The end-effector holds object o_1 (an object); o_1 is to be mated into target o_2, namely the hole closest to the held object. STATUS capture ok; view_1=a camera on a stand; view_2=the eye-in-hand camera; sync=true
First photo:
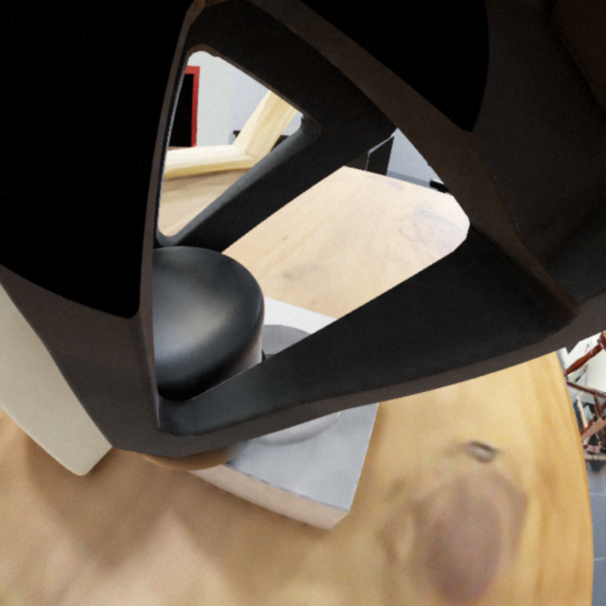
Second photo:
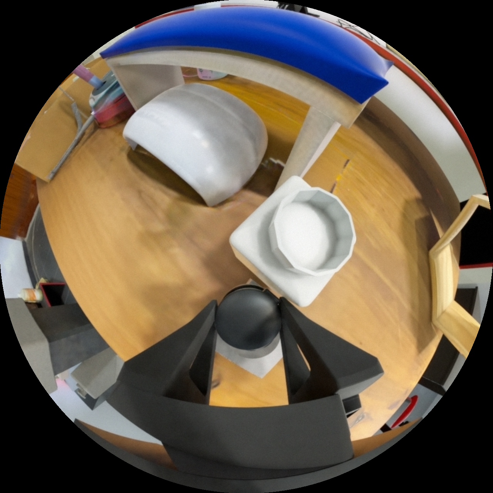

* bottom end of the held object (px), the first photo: (190, 395)
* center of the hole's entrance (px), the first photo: (274, 375)
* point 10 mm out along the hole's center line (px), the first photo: (276, 354)
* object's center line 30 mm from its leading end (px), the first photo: (168, 312)
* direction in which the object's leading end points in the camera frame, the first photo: [-0.10, 0.78, 0.62]
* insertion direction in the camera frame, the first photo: [-0.11, 0.78, 0.62]
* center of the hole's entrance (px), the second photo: (254, 336)
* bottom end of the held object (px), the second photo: (248, 310)
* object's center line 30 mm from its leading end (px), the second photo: (250, 320)
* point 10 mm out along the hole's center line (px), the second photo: (255, 341)
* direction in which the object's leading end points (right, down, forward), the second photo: [-0.04, 0.14, 0.99]
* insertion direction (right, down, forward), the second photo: [-0.04, 0.13, 0.99]
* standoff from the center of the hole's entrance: 3.6 mm
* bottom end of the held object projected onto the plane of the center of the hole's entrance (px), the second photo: (247, 309)
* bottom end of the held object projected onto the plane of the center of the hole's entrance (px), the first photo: (193, 402)
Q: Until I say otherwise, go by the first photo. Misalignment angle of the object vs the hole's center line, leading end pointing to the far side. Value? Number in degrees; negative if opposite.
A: +0.1
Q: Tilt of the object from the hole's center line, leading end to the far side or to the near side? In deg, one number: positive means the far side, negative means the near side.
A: +0.1
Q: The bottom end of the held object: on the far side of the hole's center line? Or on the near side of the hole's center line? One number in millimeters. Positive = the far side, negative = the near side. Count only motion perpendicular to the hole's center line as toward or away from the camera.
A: -7.2
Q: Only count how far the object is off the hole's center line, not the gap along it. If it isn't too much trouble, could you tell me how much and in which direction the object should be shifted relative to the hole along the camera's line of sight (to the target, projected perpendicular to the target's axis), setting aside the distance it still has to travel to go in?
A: 7.2 mm away from the camera
